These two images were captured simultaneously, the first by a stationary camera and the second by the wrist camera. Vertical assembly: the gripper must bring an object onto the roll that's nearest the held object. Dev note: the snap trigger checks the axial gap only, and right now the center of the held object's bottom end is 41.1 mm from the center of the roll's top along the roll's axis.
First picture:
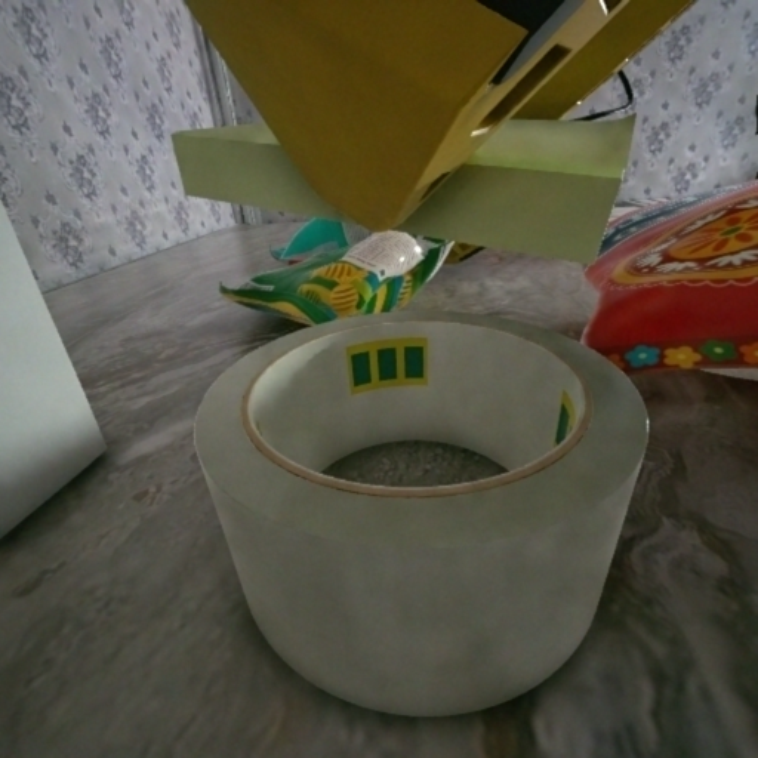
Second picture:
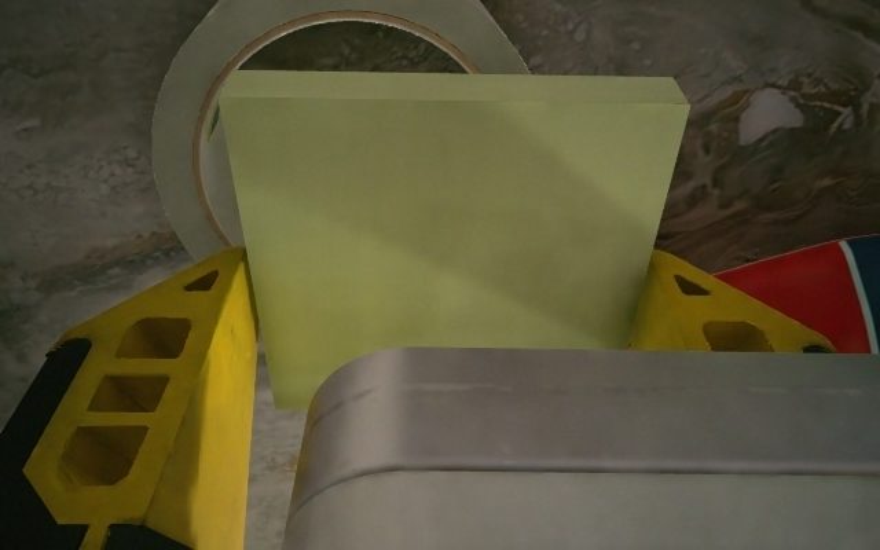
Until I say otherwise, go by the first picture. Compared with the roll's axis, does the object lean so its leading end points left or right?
left

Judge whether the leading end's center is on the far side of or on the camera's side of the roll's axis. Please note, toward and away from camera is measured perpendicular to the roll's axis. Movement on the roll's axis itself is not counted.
far side

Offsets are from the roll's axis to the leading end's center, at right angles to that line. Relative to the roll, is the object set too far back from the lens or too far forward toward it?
Too far back from the lens, 17.8 mm.

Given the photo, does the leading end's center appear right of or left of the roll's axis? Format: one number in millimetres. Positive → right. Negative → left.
+5.7

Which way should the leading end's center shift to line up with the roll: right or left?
left

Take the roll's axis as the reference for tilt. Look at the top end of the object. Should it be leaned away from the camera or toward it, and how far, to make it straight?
Away from the camera, 7.6 degrees

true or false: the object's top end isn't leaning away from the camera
true
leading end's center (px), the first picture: [432, 183]
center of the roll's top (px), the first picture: [410, 376]
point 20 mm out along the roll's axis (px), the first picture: [408, 296]
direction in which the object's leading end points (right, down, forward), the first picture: [-0.02, 0.81, 0.59]
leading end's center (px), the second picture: [447, 246]
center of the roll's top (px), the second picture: [356, 175]
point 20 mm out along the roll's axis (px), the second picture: [356, 210]
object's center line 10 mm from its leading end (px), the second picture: [448, 277]
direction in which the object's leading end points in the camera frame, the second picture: [-0.01, -0.63, 0.77]
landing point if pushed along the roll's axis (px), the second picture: [430, 167]
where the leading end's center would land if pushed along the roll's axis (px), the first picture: [432, 346]

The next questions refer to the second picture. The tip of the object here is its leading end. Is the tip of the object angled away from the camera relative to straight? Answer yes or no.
no
